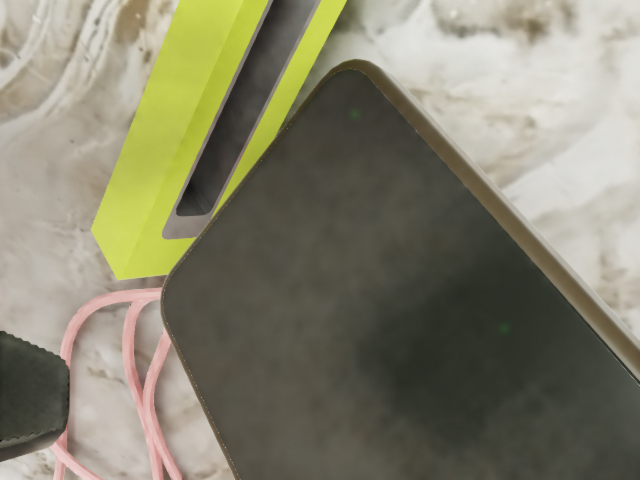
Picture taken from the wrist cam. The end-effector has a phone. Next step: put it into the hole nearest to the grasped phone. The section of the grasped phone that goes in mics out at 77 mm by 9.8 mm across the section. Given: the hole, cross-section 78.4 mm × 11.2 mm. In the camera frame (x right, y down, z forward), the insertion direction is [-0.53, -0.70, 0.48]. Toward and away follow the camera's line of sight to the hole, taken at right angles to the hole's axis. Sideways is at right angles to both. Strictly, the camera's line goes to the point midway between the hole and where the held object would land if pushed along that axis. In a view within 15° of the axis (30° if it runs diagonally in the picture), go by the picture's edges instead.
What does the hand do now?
Tilt the phone's rear end 2° right and 5° away from the camera, pivoting on its leading end. Turn it 14° counterclockwise, as seen from its rear end. Move the phone 11.9 mm right and 5.4 mm towards the camera. Then push it straight in.
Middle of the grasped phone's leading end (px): [254, 181]
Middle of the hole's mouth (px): [251, 91]
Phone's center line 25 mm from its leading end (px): [304, 260]
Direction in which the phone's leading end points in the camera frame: [-0.47, -0.69, 0.55]
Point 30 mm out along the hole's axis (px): [320, 177]
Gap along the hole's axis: 16.6 mm
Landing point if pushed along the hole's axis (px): [220, 134]
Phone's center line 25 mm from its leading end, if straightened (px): [312, 260]
